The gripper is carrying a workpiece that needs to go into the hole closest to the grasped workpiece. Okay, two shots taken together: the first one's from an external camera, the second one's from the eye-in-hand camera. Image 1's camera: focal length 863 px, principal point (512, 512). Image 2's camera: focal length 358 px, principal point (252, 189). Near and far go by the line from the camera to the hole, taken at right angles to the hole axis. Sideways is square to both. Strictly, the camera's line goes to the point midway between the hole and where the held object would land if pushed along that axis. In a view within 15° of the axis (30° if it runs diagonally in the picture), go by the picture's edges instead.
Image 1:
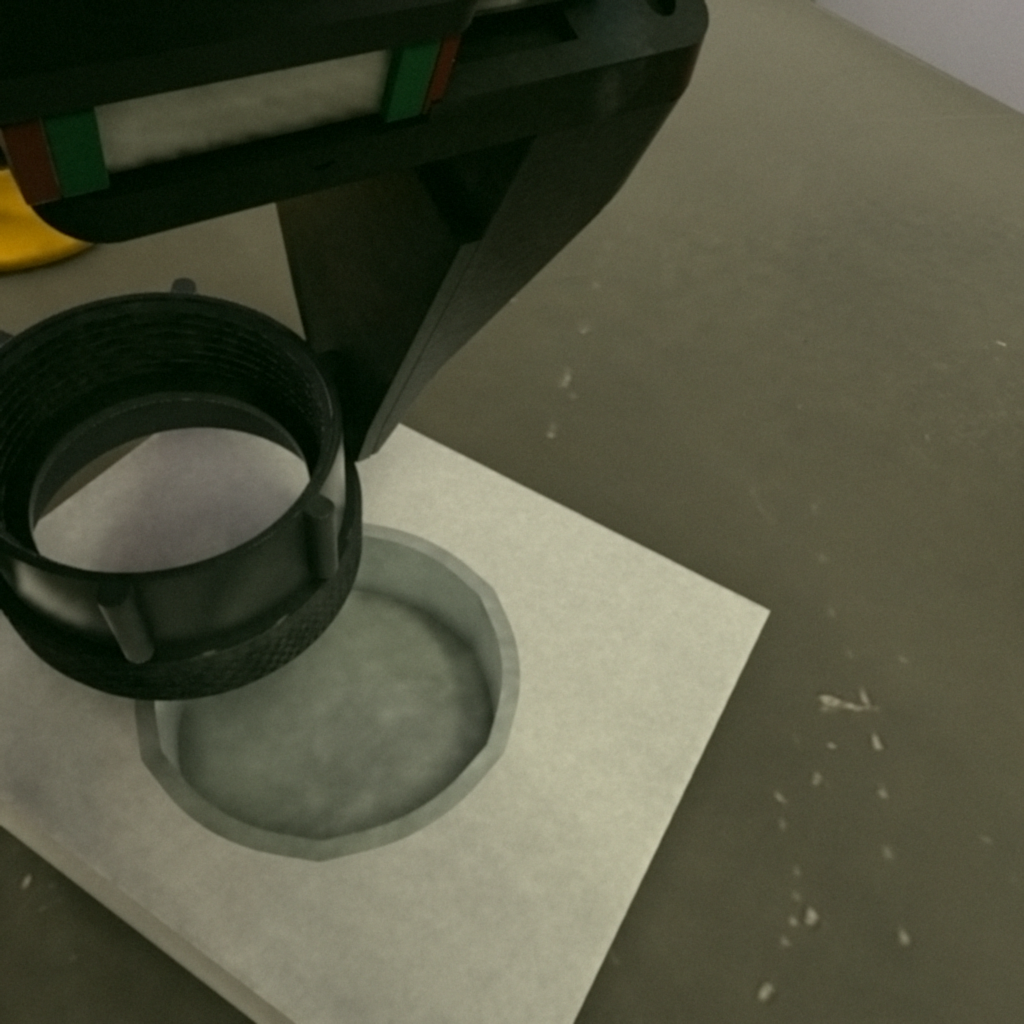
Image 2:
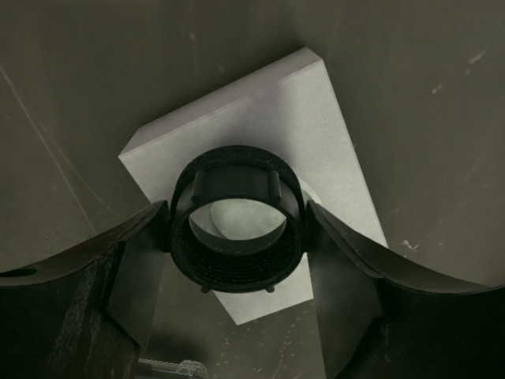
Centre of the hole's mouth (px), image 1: (334, 666)
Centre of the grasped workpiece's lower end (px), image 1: (193, 544)
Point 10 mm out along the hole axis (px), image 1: (330, 635)
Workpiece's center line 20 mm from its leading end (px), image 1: (171, 472)
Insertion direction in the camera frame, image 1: [-0.10, 0.65, 0.76]
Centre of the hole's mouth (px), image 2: (263, 226)
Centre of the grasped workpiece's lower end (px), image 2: (239, 199)
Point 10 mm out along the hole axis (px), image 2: (264, 237)
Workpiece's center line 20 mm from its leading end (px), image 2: (238, 228)
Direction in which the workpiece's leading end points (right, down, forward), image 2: [-0.02, -0.57, 0.82]
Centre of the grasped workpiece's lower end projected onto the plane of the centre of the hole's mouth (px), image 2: (239, 184)
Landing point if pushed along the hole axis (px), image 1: (208, 594)
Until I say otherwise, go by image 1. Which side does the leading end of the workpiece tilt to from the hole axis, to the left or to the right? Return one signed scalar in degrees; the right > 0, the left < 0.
0
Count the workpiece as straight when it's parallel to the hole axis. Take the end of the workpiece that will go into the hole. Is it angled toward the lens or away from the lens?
Away from the lens
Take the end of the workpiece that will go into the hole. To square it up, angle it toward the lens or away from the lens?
Toward the lens
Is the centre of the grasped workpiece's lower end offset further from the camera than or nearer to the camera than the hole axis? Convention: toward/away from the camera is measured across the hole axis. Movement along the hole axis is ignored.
Further
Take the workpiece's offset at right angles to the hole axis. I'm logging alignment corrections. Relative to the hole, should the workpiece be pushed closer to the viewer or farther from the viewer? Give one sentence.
It should be pushed closer to the viewer.
